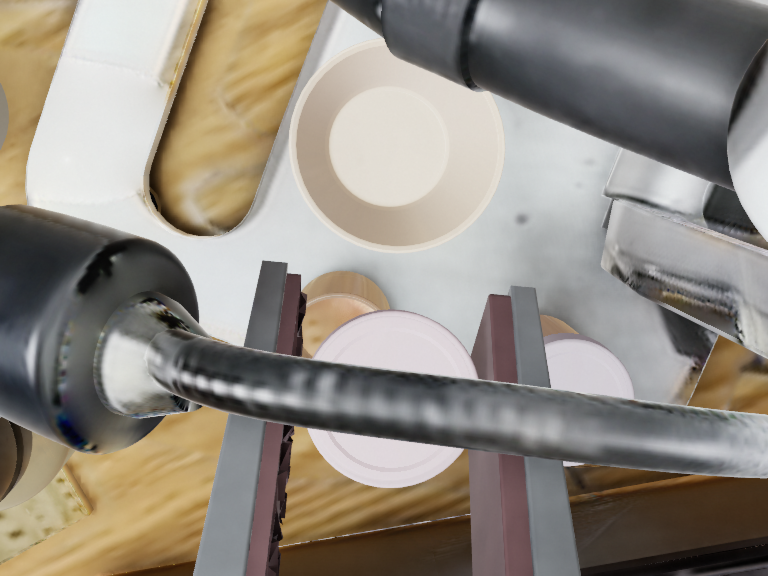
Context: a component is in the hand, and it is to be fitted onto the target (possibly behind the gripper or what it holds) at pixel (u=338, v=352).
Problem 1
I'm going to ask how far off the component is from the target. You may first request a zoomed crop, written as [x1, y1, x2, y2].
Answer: [180, 196, 560, 576]
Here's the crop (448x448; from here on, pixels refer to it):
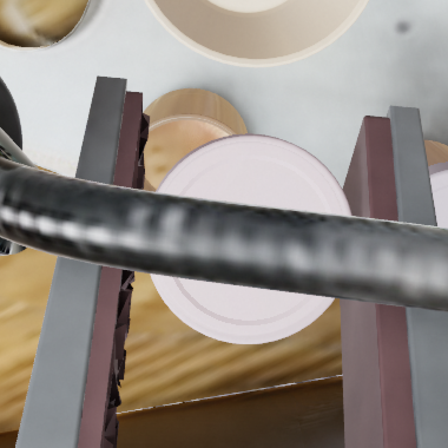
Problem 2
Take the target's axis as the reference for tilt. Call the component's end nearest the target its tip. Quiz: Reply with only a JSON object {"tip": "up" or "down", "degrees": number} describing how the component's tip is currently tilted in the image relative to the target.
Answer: {"tip": "down", "degrees": 9}
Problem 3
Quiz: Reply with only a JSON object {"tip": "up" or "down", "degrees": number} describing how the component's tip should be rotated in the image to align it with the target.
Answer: {"tip": "up", "degrees": 9}
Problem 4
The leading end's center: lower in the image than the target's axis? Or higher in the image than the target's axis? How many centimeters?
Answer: 0.27 cm higher
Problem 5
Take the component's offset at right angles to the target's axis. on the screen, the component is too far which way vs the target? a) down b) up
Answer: b
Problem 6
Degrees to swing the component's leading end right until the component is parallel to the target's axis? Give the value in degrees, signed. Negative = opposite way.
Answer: 1
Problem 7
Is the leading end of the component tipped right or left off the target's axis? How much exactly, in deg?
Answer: 1° left
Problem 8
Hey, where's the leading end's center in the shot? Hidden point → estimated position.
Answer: x=247, y=234
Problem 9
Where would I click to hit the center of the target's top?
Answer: x=186, y=184
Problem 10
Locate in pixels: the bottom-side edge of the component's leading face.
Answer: x=247, y=336
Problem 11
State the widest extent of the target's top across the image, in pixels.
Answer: 144
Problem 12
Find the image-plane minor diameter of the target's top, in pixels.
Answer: 138
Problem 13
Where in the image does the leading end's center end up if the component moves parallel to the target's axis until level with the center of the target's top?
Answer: x=236, y=166
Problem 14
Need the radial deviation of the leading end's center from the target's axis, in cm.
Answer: 0.80
